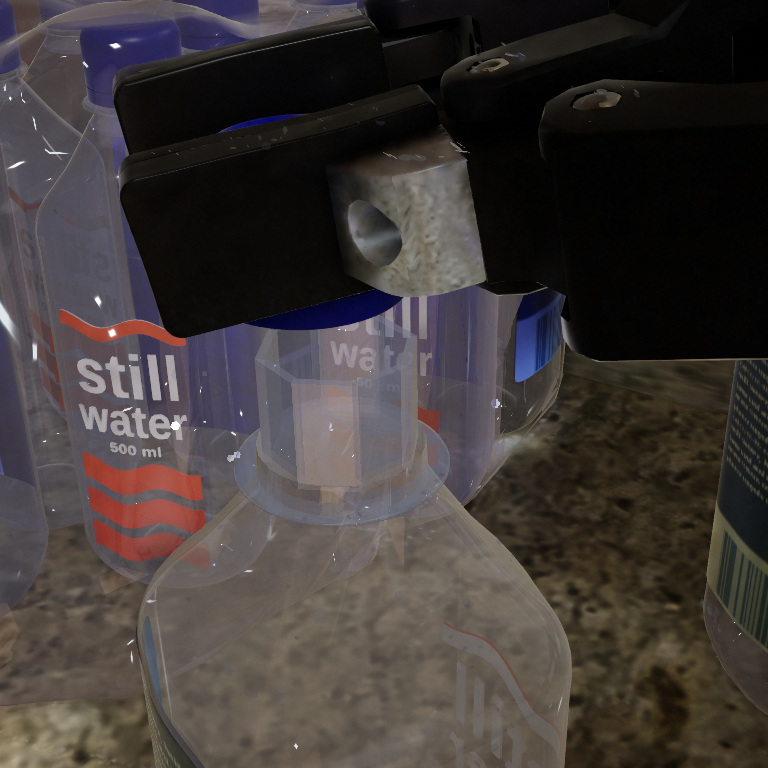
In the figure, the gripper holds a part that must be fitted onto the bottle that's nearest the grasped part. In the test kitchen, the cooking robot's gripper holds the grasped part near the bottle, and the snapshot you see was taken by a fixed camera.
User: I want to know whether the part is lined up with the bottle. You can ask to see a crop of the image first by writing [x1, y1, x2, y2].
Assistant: [130, 130, 500, 500]
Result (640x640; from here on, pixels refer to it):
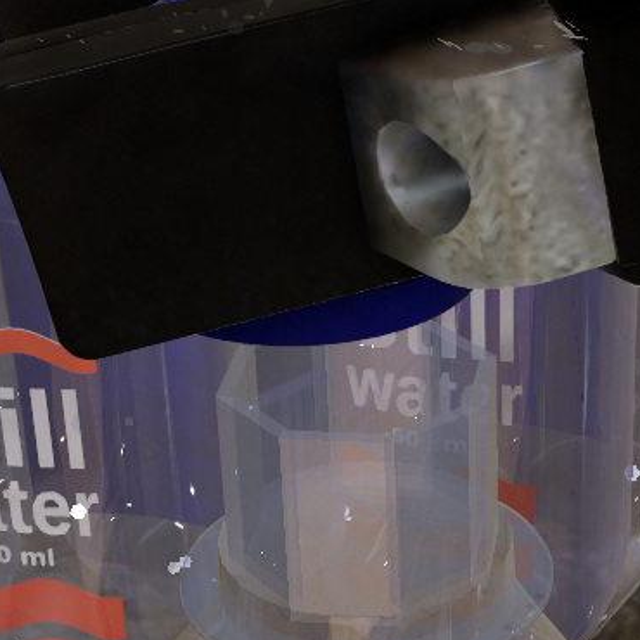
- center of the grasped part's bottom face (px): [306, 264]
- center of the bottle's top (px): [358, 375]
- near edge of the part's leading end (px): [308, 347]
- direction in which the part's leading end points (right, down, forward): [0.02, 0.87, 0.50]
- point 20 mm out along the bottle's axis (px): [348, 150]
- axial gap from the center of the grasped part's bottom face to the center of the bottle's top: 10.4 mm
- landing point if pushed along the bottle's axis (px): [312, 378]
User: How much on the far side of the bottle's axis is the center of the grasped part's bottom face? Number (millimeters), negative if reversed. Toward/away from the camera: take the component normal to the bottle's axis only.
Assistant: -0.1
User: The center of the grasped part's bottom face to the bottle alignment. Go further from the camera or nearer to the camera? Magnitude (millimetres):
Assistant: further, 0.1 mm
